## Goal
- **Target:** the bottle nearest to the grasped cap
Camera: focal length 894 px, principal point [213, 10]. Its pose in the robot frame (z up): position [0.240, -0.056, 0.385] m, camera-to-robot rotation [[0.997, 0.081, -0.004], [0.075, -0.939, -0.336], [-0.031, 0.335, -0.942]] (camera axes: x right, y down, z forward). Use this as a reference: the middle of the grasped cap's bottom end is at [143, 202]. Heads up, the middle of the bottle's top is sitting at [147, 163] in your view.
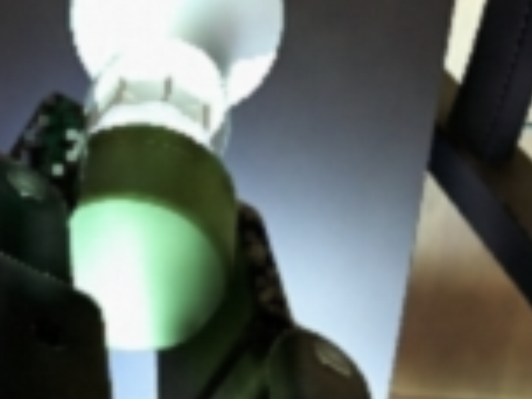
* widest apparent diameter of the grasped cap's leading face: 188 px
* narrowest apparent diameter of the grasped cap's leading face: 152 px
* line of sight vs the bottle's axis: 30°
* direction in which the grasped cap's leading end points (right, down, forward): [0.05, -0.42, 0.91]
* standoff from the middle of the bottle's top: 11 mm
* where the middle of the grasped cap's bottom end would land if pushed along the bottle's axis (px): [151, 164]
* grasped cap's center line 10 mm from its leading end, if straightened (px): [135, 242]
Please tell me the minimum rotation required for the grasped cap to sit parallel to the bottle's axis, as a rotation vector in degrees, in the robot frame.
[-5, 1, 0]
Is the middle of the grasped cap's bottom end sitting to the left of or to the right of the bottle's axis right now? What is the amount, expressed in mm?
1 mm right
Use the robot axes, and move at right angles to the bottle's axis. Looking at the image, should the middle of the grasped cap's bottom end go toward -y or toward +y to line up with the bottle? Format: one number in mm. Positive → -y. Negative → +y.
0
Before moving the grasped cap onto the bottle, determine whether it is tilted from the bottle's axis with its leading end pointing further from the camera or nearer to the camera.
nearer
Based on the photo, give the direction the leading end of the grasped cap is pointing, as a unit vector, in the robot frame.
[0.01, 0.09, -1.00]
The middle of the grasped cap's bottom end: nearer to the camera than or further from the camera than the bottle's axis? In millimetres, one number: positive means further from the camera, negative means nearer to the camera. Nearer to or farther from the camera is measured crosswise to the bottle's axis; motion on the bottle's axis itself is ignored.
0
